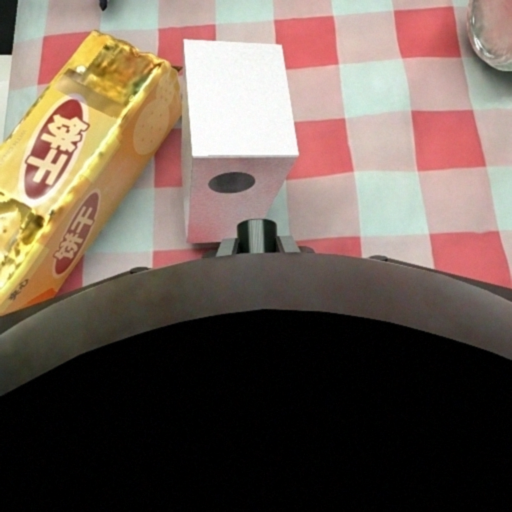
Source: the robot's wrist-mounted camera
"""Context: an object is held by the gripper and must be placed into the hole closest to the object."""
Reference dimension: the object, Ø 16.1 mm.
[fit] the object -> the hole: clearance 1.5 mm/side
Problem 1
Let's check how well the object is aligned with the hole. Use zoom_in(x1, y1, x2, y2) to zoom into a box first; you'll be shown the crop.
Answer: zoom_in(190, 130, 330, 270)
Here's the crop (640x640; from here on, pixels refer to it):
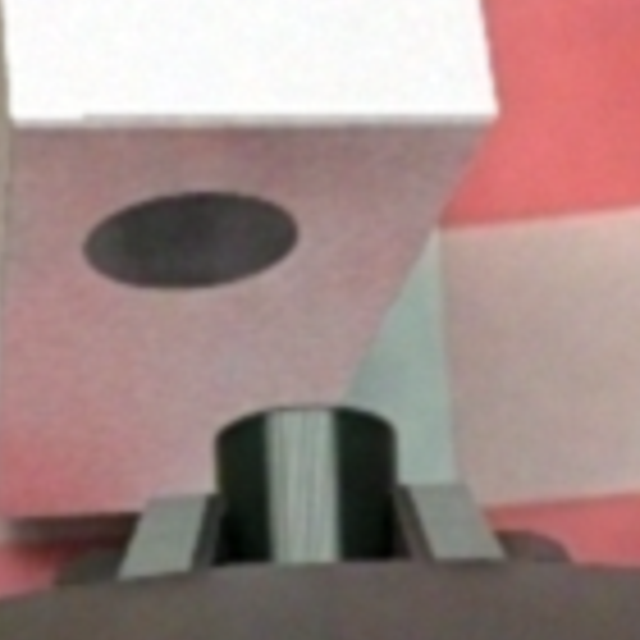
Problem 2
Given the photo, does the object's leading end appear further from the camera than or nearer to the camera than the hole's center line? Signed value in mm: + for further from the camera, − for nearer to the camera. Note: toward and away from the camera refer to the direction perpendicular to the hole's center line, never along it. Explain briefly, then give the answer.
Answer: Leading end at x=305, y=436, hole at x=191, y=243
Gap along the axis ≈ 17.7 mm
Pushed straight in, it lands at x=283, y=251
Its miss has a component of 17.7 px further from the camera
Scale that way ≈ 4.93 px/mm
Offset = 17.7 / 4.93 = 3.6 mm
Answer: 3.6
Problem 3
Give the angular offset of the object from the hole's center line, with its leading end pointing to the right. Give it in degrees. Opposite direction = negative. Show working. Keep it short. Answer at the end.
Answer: Leading end at x=305, y=436
10 mm back along its center line: x=310, y=546
If it were straight, that would be at x=317, y=545
The difference has a component of 7.3 px to the left
At about 11.65 px/mm, that's 7.3 / 11.65 = 0.6 mm
Its tail end leans asin(0.6 / 10) = 3° that way, so its leading end points to the right
Answer: 3
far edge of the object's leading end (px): x=306, y=466
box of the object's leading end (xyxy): [212, 403, 397, 466]
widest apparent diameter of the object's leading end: 185 px
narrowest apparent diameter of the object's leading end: 64 px
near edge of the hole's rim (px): x=183, y=193
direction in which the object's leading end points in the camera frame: [-0.05, -0.96, 0.27]
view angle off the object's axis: 70°
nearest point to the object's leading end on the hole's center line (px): x=211, y=432
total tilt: 4°
